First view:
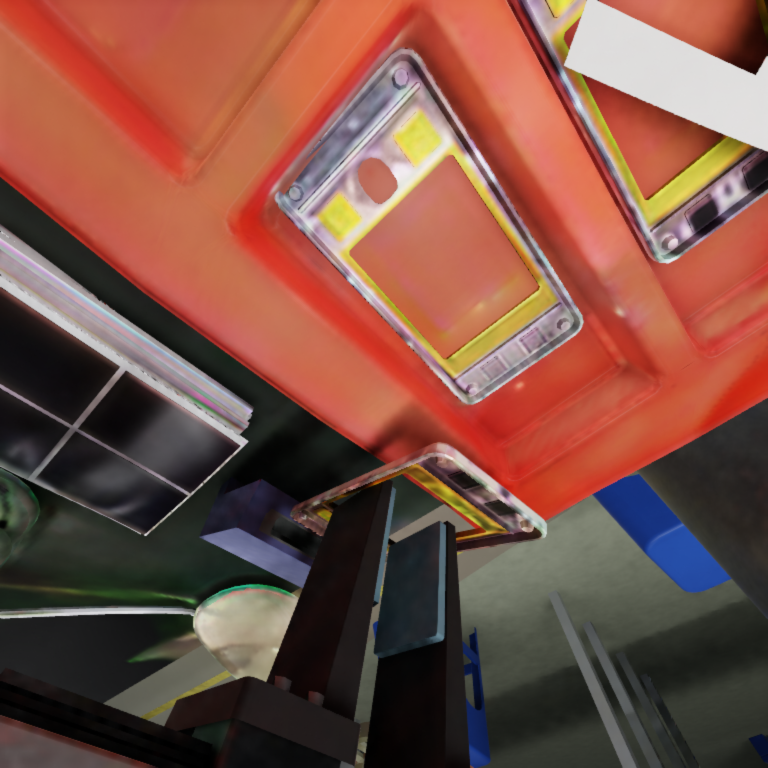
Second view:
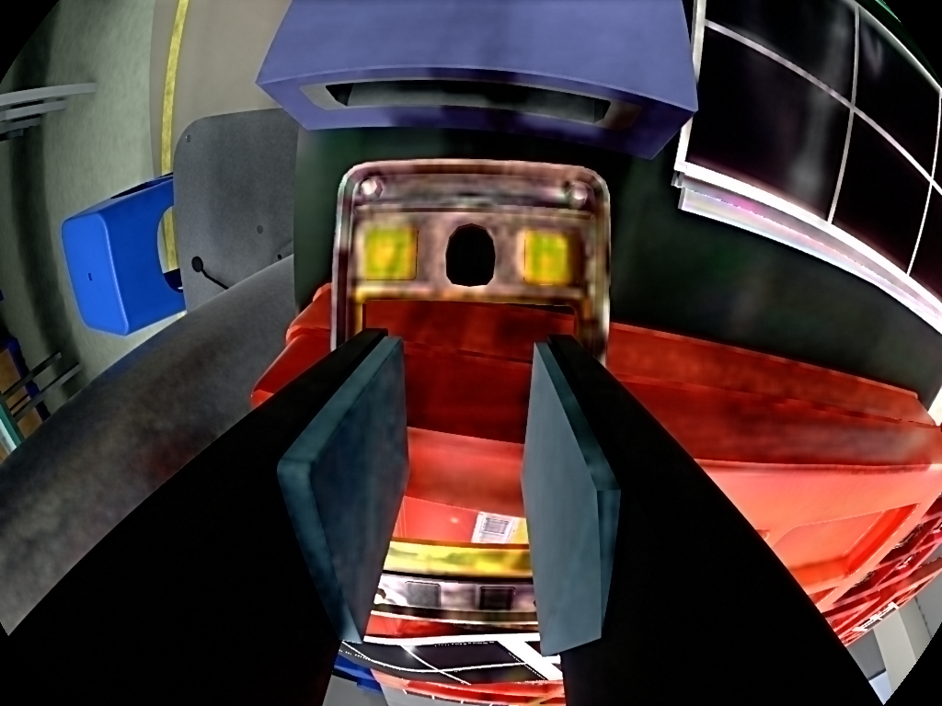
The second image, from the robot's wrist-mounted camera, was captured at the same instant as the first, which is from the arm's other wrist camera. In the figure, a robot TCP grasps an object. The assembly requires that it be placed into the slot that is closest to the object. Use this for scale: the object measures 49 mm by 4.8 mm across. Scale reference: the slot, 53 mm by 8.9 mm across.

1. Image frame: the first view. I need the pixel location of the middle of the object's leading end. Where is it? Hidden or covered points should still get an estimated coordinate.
(331, 536)
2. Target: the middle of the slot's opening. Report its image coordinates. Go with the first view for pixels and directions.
(318, 549)
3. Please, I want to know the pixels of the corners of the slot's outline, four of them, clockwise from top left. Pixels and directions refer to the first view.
(278, 514), (360, 562), (355, 580), (269, 533)
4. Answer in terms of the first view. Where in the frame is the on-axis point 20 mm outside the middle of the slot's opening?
(344, 546)
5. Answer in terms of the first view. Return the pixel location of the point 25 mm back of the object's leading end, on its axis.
(362, 528)
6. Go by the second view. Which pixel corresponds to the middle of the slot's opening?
(462, 94)
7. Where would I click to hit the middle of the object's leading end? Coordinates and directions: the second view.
(473, 163)
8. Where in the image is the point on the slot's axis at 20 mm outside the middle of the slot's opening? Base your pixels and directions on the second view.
(445, 188)
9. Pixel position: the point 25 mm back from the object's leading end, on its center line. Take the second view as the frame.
(468, 298)
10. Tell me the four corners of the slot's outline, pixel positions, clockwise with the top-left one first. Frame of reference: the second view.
(323, 85), (611, 101), (600, 124), (341, 106)
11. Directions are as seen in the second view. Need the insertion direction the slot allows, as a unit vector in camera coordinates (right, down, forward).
[0.14, -0.99, -0.10]
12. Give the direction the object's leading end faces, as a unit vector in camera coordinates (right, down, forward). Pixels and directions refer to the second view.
[0.03, -0.99, -0.10]
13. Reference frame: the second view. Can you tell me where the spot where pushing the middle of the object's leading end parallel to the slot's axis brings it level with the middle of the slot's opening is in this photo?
(483, 104)
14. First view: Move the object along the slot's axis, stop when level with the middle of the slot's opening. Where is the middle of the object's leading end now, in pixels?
(315, 539)
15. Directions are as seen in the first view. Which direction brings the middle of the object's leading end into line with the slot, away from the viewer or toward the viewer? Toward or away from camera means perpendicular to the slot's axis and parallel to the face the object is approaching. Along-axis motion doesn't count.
away
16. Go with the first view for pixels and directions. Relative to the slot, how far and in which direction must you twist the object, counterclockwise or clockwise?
Twist it 3° counterclockwise.
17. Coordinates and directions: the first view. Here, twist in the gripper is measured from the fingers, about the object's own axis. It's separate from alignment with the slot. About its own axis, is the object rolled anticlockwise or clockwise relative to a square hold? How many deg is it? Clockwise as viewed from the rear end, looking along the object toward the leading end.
0°
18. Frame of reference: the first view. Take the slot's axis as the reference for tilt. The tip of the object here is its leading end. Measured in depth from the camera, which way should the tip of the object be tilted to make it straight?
Toward the camera
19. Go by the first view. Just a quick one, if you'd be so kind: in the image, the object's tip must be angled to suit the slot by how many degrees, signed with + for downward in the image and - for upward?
-3°
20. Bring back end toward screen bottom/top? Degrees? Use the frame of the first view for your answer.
Toward screen bottom, 3°
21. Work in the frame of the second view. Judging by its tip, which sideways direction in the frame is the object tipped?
Left
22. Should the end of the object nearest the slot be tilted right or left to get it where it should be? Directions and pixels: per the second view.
right
